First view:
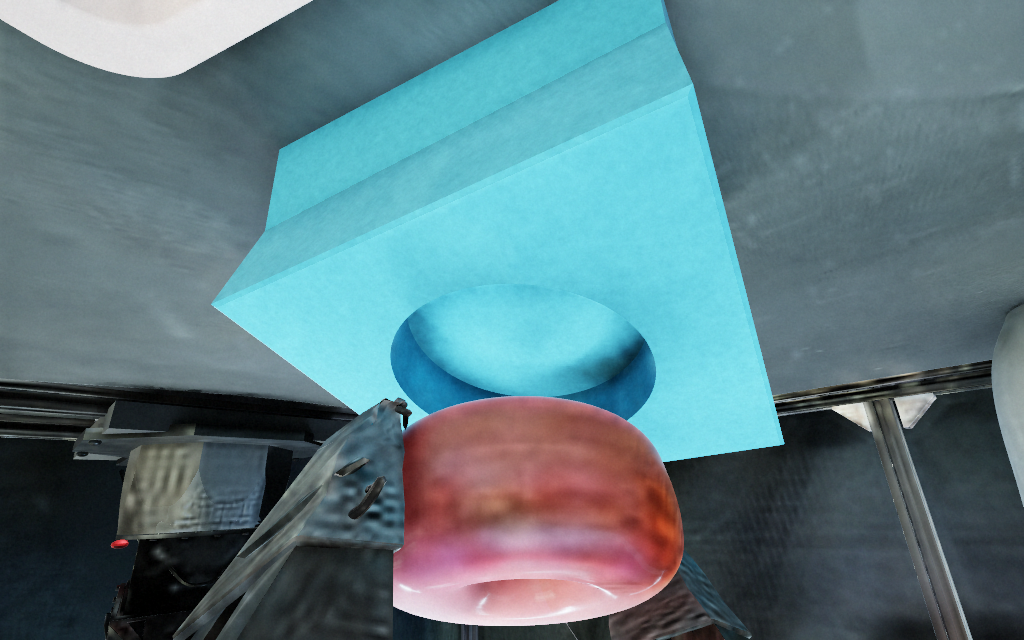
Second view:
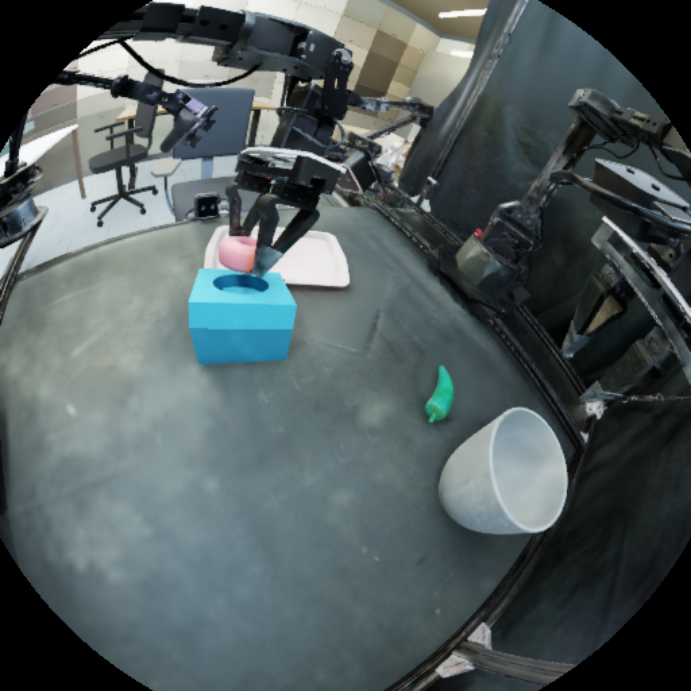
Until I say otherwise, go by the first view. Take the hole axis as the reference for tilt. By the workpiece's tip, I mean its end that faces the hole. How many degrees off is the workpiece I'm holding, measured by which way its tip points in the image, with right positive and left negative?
-6.4°

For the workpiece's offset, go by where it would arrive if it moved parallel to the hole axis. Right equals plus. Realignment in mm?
-1 mm

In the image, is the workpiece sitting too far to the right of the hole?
Yes
